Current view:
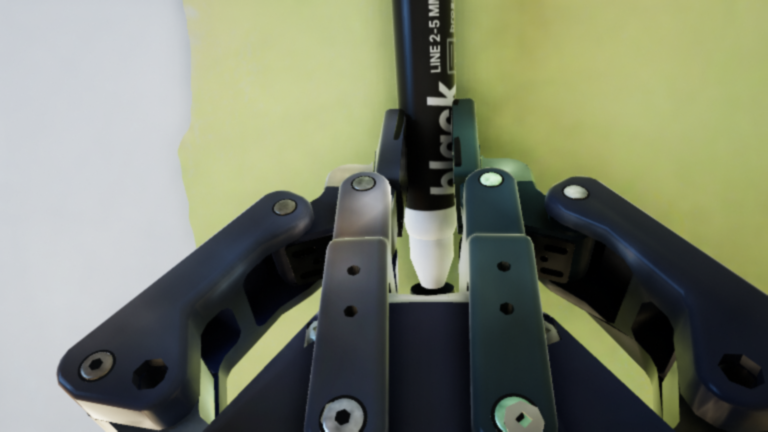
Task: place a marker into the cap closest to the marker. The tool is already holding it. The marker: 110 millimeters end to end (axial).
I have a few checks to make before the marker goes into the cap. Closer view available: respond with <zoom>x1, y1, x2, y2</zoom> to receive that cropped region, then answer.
<zoom>330, 180, 500, 350</zoom>
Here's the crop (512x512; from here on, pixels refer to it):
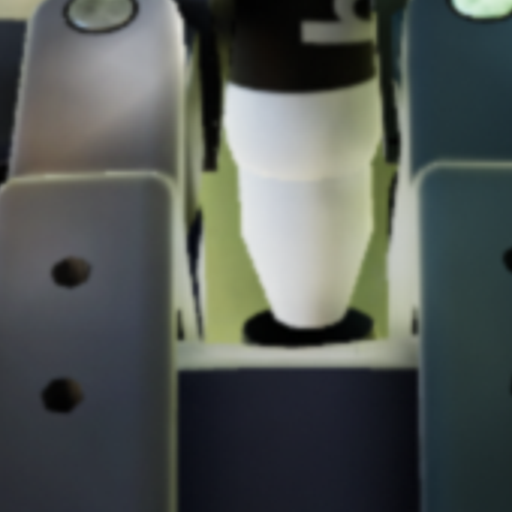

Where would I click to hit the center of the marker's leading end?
(309, 312)

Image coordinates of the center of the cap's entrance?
(307, 328)

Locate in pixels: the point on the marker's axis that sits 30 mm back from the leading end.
(300, 56)

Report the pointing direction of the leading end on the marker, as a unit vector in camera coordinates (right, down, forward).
[0.06, 0.95, 0.30]

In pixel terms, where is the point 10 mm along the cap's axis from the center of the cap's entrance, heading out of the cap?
(303, 243)

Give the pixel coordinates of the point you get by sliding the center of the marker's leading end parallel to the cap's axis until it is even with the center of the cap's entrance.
(310, 323)

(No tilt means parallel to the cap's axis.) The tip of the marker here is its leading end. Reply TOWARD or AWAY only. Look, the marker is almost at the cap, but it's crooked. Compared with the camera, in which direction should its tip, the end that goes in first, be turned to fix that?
TOWARD

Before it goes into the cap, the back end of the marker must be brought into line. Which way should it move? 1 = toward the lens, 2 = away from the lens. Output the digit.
2

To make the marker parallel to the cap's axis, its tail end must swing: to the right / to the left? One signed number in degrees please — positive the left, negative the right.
1

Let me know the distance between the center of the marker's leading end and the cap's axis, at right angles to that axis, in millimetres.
2 mm
